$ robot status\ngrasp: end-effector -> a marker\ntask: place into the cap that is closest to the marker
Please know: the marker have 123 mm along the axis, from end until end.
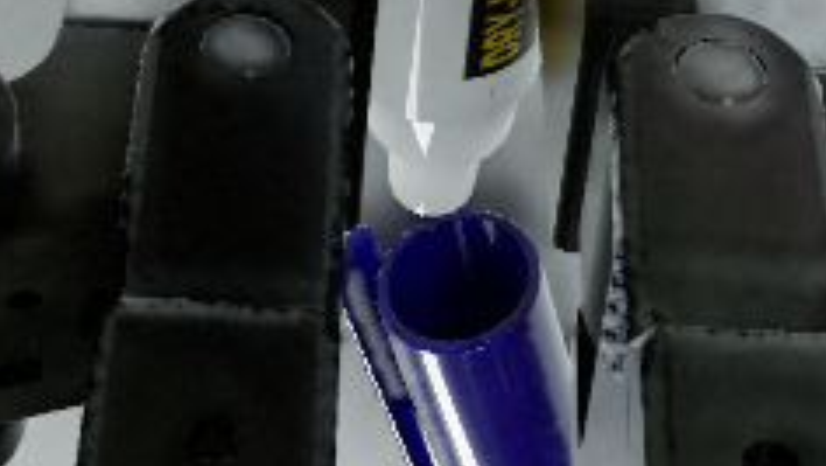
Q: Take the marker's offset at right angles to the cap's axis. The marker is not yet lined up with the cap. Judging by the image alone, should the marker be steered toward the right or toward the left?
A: Toward the right
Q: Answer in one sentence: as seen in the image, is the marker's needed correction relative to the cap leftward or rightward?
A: Its needed correction is rightward.
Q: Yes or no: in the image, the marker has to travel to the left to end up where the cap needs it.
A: No
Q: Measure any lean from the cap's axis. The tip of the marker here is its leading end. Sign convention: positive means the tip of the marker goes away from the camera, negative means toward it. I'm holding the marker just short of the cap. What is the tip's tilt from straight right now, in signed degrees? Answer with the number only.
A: 11
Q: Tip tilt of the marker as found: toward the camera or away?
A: As found, the tip is tilted 11° away from the camera.
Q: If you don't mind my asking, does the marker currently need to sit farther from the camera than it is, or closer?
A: farther
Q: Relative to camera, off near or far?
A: Near
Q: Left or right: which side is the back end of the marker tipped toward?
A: Right
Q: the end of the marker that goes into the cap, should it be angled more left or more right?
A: right
